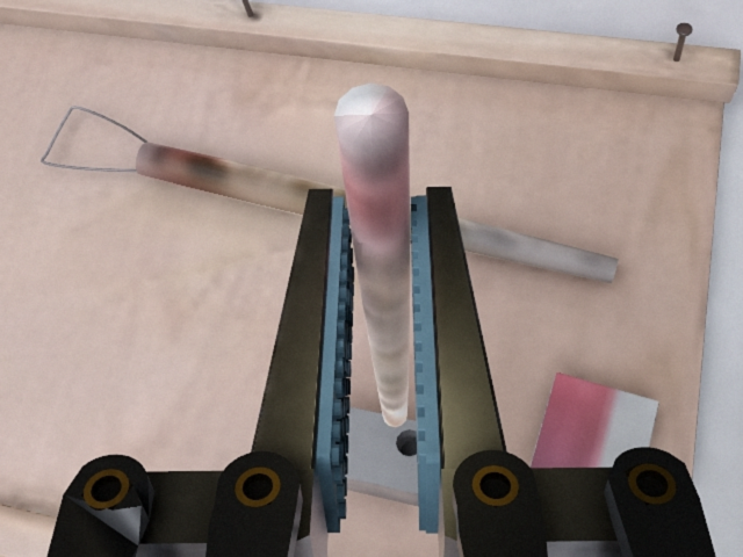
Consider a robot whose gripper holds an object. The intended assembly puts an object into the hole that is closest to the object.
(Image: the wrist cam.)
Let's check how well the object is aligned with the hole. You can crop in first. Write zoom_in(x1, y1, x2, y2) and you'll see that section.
zoom_in(350, 380, 470, 500)
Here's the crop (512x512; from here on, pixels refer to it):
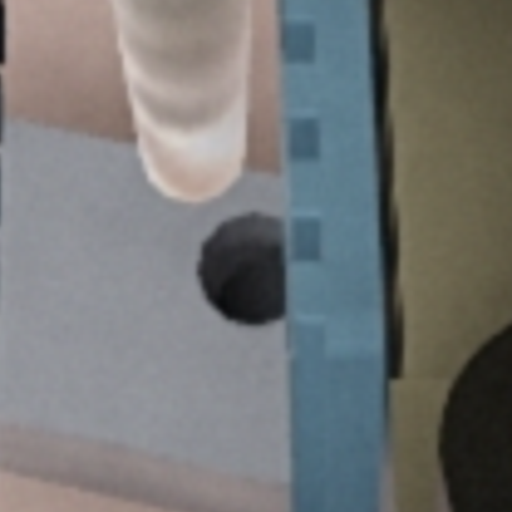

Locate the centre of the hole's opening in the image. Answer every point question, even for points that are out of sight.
(254, 268)

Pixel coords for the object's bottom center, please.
(193, 150)

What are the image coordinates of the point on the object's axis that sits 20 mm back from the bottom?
(188, 88)

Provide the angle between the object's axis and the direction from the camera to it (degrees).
14

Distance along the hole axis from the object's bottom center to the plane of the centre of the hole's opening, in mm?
Unclear from nearly end-on: about 15 to 50 mm. A side view would settle it.

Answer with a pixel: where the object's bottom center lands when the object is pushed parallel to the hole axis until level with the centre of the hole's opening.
(227, 246)

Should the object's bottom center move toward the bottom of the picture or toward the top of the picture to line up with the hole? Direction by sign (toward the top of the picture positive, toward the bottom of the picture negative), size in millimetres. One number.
-2.1

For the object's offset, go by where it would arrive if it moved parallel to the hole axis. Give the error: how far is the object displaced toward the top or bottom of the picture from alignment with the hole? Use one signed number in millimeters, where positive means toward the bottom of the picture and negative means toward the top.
-2.1 mm

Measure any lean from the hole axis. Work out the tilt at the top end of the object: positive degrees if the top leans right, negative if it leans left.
+4°

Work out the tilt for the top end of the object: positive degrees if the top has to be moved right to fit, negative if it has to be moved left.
-4°

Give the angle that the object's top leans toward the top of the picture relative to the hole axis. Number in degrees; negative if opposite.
-1

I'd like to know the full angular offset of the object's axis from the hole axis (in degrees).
4

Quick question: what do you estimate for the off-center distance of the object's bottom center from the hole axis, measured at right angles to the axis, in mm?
3.2
